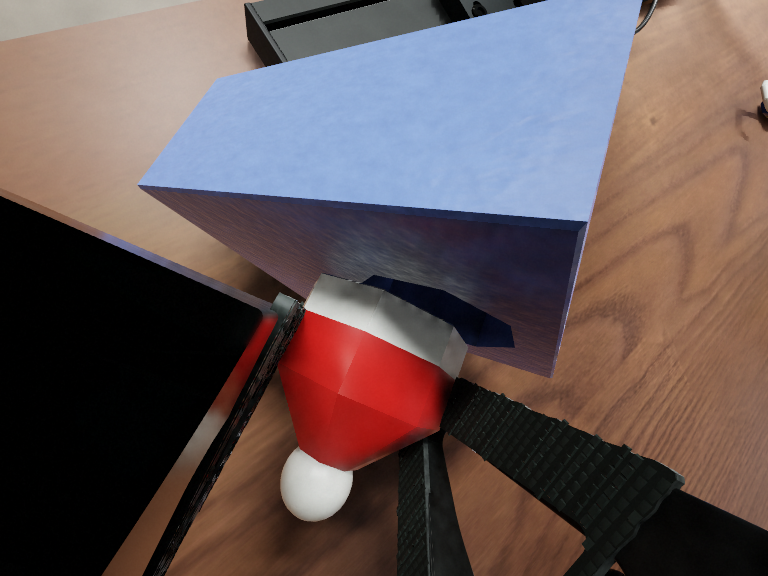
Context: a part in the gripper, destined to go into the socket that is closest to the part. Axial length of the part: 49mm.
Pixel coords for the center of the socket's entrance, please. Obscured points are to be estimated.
(432, 315)

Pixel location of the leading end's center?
(388, 313)

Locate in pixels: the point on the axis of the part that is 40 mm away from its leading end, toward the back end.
(319, 473)

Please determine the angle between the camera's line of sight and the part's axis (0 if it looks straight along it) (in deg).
79.0°

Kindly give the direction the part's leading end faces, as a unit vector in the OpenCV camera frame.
[0.39, -0.88, 0.26]

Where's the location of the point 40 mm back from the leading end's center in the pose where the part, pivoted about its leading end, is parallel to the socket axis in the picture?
(321, 474)

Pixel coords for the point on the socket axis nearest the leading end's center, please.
(426, 331)

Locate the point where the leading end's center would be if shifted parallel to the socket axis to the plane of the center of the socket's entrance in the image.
(394, 298)

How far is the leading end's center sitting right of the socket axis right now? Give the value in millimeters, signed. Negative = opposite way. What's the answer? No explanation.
-10.9

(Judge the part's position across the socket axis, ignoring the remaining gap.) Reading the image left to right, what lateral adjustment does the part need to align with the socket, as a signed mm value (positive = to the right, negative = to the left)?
+10.9 mm

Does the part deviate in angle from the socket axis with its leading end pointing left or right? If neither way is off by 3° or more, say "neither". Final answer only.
neither

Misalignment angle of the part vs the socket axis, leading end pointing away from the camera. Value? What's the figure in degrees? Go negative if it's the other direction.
-1.0

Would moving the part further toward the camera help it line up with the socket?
No

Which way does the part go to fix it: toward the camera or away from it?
Away from the camera, 2.6 mm.
